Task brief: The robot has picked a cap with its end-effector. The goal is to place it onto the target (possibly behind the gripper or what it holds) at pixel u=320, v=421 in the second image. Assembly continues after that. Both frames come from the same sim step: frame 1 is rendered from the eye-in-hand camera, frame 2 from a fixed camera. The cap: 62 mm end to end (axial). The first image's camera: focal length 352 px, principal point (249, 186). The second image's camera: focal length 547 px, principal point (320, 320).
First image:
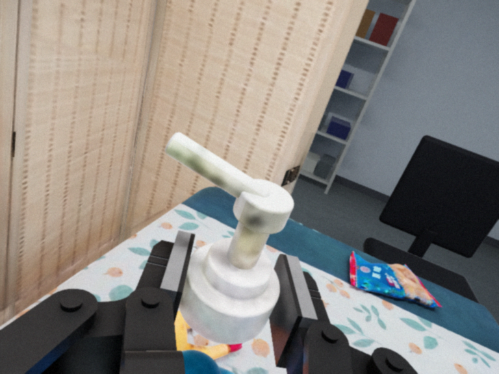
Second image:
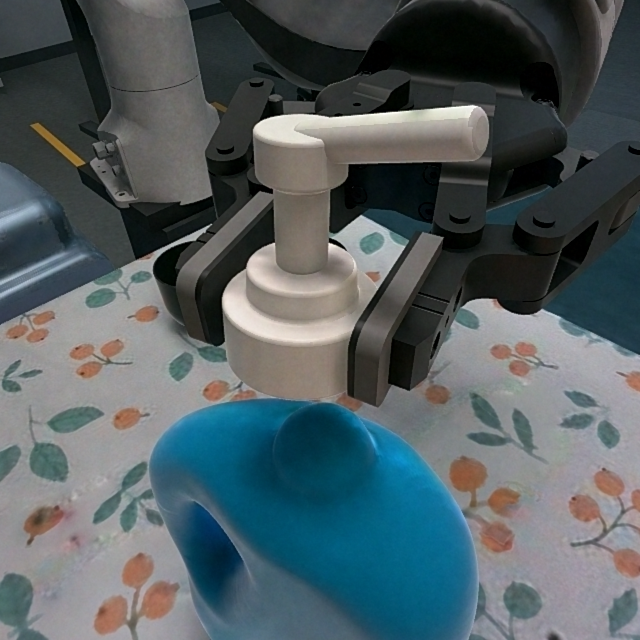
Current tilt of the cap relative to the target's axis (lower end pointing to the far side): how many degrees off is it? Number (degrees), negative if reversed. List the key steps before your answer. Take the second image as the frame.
Lower end at (302, 350)
50 mm back along its center line: (300, 143)
If it were straight, that would be at (283, 154)
The difference has a component of 11.3 px to the far side
At about 2.33 px/mm, that's 11.3 / 2.33 = 4.8 mm
Its rear end leans asin(4.8 / 50) = 6° that way, so its lower end points to the near side
So: -6

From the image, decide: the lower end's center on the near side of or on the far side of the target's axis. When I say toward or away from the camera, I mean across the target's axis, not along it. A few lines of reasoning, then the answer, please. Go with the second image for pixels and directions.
The second image: lower end at (302, 350), target at (320, 421)
The first image: lower end at (223, 303), target at (197, 364)
Let g be the gap along the axis, d the offset away from the second image's camera, and s the offset to the right in the second image
s ≈ -3.3 mm
In the second image it looks 17.4 mm out along the axis: 0.61 g + 0.79 d + 0.01 s = 17.4
In the first image it looks 23.1 mm out along the axis: 0.64 g - 0.56 d - 0.53 s = 23.1
Solving: g = 31.4 mm, d = -2.2 mm
So: Near side

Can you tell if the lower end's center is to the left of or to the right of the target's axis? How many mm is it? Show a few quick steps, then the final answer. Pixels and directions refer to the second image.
Lower end at (302, 350), target at (320, 421)
Gap along the axis ≈ 31.4 mm
Pushed straight on, it lands at (309, 429)
Its miss has a component of 11.6 px left
Scale that way ≈ 3.55 px/mm
Offset = 11.6 / 3.55 = 3.3 mm
So: 3.3 mm left

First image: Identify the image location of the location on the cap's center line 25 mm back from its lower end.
(242, 257)

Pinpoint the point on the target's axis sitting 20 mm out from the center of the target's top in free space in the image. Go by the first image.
(210, 330)

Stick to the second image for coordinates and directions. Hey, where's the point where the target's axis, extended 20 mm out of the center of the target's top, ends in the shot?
(317, 374)

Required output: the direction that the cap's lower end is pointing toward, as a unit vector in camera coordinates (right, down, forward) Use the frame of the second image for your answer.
[-0.01, 0.81, 0.59]

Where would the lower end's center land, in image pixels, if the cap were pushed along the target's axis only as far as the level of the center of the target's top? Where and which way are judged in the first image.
(202, 358)

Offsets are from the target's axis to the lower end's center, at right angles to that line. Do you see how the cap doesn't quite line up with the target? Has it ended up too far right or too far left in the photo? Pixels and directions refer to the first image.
It's ended up too far right.

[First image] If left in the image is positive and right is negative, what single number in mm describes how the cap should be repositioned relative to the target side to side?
+0.8 mm
